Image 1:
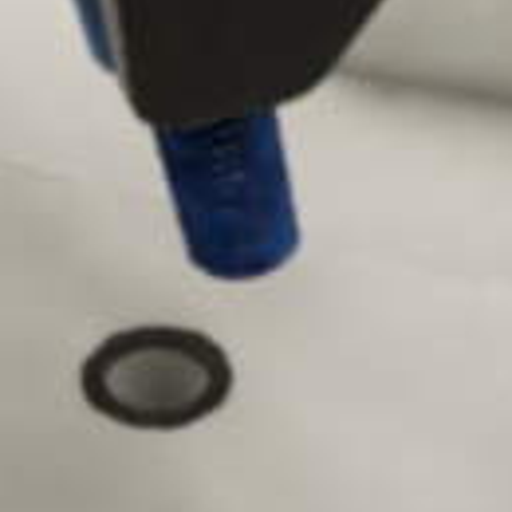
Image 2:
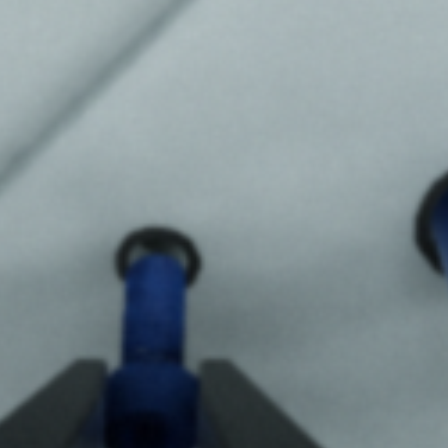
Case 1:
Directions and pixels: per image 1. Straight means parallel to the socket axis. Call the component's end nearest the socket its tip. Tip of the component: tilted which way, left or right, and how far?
13° to the right

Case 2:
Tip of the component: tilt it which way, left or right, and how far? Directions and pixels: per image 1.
13° to the left

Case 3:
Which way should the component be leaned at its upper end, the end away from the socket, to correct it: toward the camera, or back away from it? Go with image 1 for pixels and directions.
Back away from it

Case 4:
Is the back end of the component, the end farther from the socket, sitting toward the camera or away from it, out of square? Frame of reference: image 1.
Toward the camera

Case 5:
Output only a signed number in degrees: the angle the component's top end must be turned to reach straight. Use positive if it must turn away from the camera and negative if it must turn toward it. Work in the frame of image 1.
6

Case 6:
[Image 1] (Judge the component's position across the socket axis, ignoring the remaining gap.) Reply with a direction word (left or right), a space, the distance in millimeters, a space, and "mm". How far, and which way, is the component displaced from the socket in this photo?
right 6.2 mm

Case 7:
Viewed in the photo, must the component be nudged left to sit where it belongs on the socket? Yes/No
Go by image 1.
Yes

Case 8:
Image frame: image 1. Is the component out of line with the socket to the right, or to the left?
right

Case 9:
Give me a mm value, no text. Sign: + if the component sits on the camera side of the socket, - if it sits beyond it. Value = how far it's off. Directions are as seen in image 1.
-2.2
